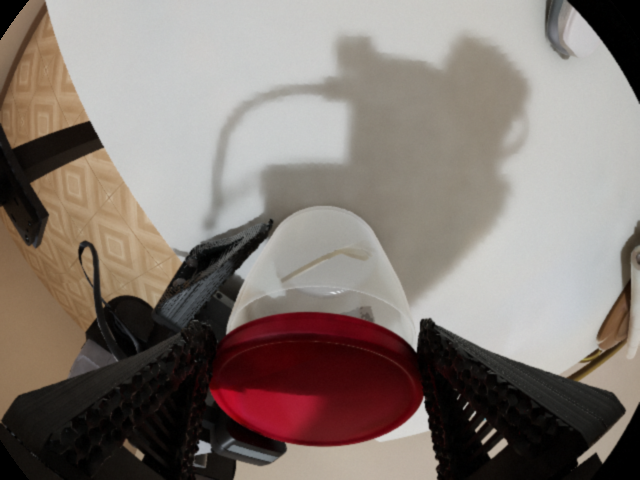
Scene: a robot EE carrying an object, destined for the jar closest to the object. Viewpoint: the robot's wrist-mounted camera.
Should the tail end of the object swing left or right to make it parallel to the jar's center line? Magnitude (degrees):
right, 1°

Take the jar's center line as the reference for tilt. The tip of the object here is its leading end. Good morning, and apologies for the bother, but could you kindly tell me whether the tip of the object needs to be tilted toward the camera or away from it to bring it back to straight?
Toward

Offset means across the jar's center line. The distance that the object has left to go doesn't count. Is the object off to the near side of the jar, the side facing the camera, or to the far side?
far

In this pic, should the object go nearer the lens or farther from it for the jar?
Nearer

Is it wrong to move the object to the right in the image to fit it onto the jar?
No

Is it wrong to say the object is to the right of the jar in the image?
Yes
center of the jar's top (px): (320,355)
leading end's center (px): (315,391)
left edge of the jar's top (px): (227,347)
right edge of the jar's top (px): (413,354)
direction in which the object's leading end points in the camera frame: [0.05, -0.39, 0.92]
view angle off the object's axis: 56°
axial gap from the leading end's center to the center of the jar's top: 15 mm
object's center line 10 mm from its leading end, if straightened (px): (314,410)
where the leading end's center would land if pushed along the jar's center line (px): (317,365)
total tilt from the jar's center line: 8°
